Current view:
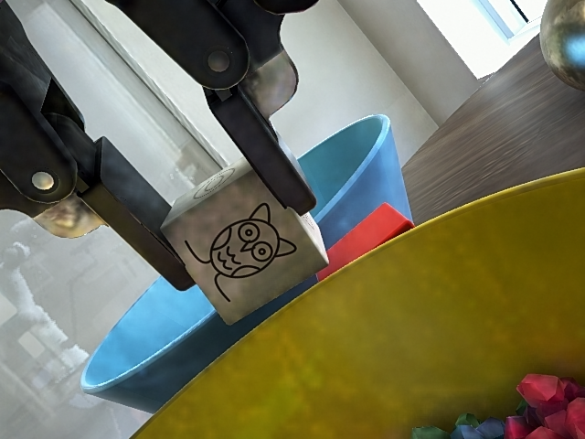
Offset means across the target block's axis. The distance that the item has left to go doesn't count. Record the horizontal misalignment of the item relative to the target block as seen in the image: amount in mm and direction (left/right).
21.2 mm left

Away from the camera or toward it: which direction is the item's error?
Toward the camera.

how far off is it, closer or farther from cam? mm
closer, 1.9 mm

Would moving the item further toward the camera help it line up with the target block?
No

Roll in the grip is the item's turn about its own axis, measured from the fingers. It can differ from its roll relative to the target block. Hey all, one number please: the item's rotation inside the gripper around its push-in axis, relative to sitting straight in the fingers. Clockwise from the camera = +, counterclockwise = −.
-2°

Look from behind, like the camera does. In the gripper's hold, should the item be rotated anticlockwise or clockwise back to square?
It should be rotated clockwise by 2 degrees.

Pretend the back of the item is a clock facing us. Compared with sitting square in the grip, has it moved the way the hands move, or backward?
It has moved backward, 2°.

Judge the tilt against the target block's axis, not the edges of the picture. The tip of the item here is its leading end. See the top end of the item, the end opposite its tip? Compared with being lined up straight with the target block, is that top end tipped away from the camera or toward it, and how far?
Toward the camera, 5 degrees.

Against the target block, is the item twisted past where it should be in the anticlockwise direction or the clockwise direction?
clockwise

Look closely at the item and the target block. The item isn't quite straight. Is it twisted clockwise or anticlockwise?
clockwise

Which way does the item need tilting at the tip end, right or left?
Right

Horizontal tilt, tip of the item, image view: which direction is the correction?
Right

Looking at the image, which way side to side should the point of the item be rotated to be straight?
Right
